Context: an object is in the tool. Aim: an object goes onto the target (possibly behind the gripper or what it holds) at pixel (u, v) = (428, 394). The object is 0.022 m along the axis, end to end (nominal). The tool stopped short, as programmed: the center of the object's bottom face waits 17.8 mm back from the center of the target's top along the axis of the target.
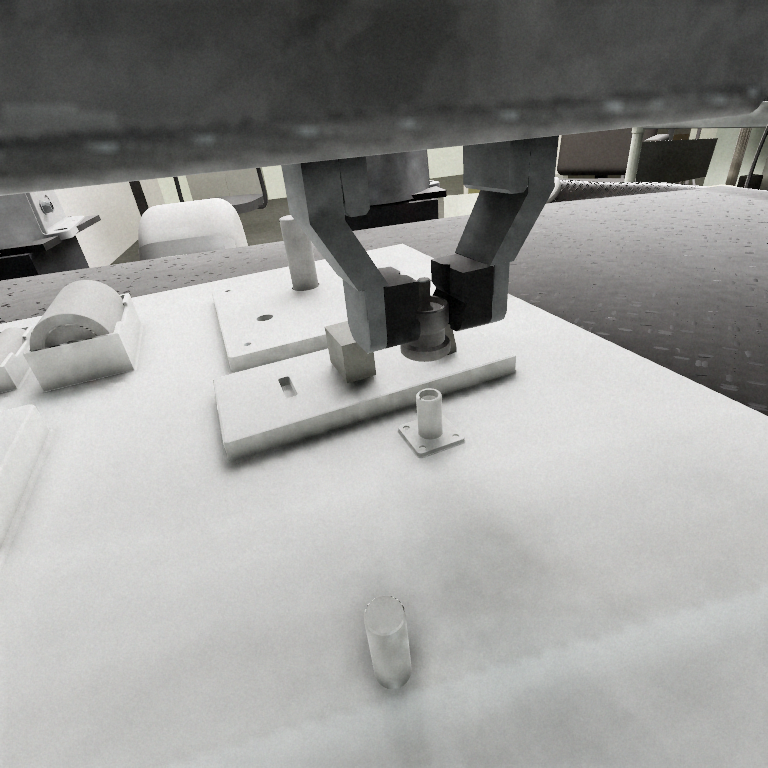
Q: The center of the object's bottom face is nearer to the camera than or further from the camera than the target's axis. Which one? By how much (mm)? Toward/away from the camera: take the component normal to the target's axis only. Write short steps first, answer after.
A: Lower end at (425, 350), target at (428, 394)
Gap along the axis ≈ 17.8 mm
Pushed straight on, it lands at (427, 400)
Its miss has a component of 5.6 px nearer to the camera
Scale that way ≈ 1.7 px/mm
Offset = 5.6 / 1.7 = 3.3 mm
Final answer: 3.3 mm nearer
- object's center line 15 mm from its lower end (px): (424, 303)
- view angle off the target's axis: 57 degrees
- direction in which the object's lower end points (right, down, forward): [0.07, 0.85, 0.52]
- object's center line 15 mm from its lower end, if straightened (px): (423, 303)
